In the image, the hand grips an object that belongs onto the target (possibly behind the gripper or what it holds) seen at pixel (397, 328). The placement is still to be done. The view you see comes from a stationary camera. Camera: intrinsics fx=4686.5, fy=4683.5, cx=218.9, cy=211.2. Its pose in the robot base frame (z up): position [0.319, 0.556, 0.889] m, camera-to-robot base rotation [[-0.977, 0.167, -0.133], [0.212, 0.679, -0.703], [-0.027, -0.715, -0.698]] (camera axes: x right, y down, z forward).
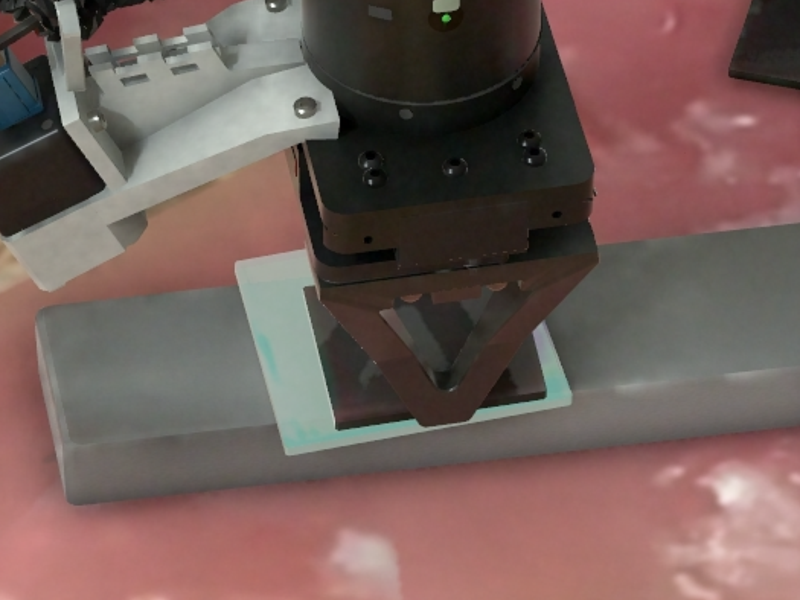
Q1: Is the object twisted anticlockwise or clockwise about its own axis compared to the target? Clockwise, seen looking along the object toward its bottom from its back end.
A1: Clockwise

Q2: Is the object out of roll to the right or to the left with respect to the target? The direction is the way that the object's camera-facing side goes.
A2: Left

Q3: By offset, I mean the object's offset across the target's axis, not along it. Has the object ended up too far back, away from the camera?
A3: No

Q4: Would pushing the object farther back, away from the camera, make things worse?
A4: No

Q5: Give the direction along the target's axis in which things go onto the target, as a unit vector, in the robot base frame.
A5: [0.00, 0.00, -1.00]

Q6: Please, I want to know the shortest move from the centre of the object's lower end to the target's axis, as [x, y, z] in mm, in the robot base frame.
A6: [4.8, -10.4, 0.0]

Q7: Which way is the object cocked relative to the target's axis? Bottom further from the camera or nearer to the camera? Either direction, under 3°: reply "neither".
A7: neither

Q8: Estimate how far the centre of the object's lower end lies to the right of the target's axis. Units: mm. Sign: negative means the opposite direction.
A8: 7.2

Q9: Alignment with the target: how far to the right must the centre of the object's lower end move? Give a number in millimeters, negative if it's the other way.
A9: -7.2

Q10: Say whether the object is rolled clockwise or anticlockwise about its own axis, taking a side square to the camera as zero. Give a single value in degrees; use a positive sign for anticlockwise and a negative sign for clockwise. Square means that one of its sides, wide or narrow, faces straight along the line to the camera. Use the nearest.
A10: 12

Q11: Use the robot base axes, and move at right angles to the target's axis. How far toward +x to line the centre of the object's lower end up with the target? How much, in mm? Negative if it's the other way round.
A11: 4.8

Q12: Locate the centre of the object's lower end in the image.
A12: (426, 346)

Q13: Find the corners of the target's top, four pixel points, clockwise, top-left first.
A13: (227, 260), (505, 212), (574, 397), (285, 449)

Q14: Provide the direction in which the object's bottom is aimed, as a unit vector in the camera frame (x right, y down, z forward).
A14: [0.03, 0.72, 0.69]

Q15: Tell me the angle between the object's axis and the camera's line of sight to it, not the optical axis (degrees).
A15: 44

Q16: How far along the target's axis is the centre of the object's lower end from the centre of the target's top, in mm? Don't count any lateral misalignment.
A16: 2.4 mm

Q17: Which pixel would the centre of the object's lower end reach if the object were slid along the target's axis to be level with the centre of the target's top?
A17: (426, 353)
